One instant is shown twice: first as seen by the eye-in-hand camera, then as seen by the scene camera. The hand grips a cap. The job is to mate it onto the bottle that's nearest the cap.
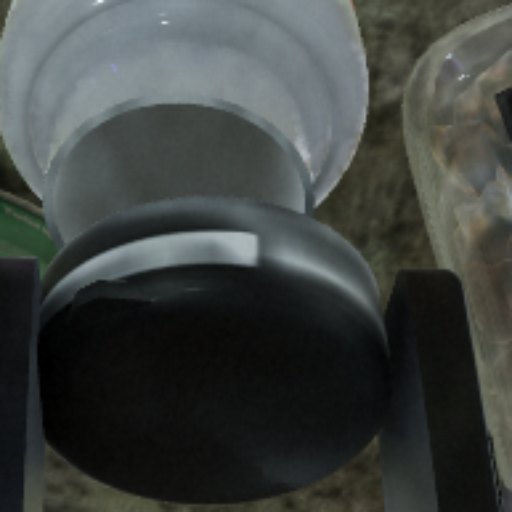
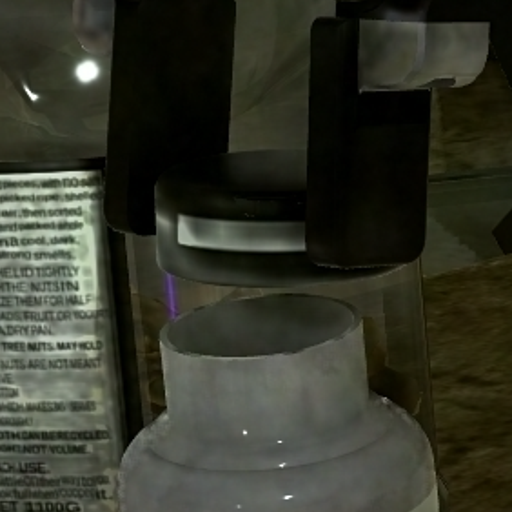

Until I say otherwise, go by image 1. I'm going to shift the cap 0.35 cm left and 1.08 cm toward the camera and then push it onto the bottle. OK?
Not yet. Swing the cap's tail end 6.3° toward the camera, pivoting on its leading end. Then make that move, and slide it straight on.
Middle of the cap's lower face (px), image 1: (208, 317)
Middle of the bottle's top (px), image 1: (178, 209)
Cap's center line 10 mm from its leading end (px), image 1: (209, 384)
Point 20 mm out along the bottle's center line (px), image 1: (176, 325)
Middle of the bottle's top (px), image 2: (260, 325)
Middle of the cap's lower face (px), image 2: (284, 261)
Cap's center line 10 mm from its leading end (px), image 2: (282, 198)
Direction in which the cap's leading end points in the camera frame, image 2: [0.03, 0.98, 0.20]
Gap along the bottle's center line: 0.69 cm
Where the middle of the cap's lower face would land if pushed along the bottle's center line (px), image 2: (288, 302)
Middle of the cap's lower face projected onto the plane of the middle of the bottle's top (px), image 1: (207, 279)

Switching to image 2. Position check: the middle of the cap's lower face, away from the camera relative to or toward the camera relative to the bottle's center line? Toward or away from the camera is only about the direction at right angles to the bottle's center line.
Away

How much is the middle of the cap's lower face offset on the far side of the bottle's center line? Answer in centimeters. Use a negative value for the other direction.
+1.03
